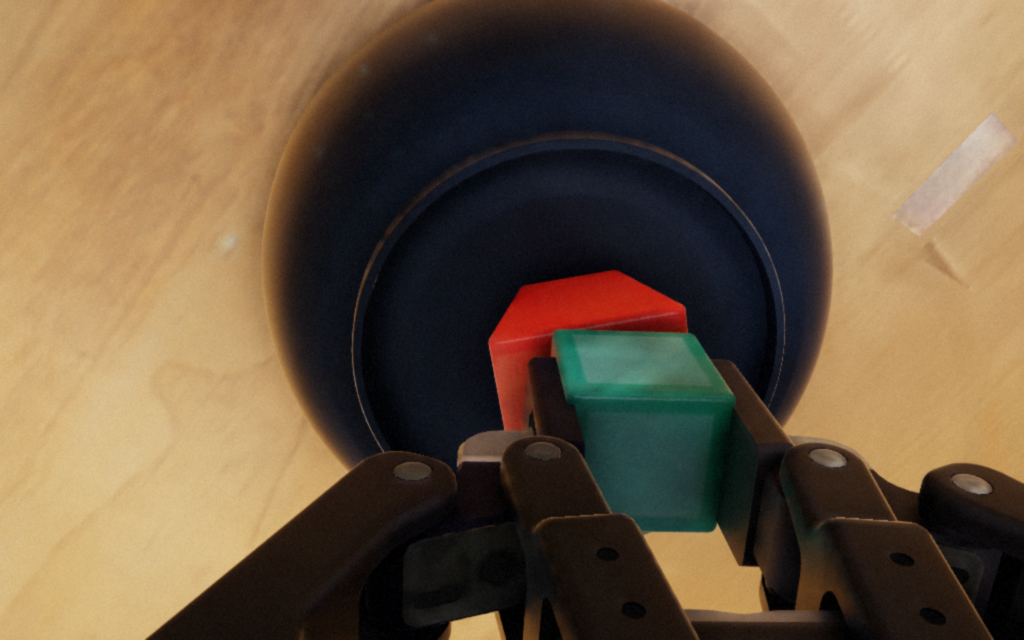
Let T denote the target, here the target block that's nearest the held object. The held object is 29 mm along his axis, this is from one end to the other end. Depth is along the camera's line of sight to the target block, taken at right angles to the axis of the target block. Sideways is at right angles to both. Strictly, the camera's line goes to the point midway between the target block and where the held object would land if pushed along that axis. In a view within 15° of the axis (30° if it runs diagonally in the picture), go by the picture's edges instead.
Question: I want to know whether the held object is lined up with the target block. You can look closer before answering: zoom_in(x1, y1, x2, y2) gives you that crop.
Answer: zoom_in(370, 70, 830, 530)
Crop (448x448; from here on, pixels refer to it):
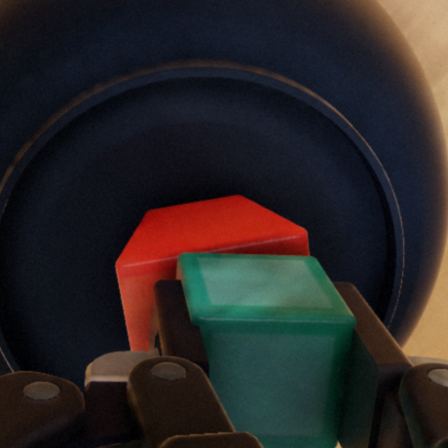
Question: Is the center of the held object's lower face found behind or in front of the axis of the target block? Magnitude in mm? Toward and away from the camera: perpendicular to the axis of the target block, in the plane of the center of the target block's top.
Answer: in front, 3.1 mm
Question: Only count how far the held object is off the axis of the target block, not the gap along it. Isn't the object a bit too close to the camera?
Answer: Yes
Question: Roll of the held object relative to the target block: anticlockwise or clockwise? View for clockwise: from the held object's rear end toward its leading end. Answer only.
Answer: clockwise
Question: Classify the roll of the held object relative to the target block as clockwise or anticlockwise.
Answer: clockwise
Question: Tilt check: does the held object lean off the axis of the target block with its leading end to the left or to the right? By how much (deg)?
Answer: right, 1°
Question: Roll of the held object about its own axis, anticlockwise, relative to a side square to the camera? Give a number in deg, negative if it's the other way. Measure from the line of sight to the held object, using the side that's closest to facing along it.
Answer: -24
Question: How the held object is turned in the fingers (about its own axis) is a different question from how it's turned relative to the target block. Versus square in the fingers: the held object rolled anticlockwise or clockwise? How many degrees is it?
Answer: anticlockwise, 1°
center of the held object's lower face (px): [241, 313]
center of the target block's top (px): [223, 329]
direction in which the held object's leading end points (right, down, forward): [-0.05, -0.35, 0.93]
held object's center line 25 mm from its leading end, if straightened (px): [265, 374]
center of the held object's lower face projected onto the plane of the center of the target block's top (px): [239, 309]
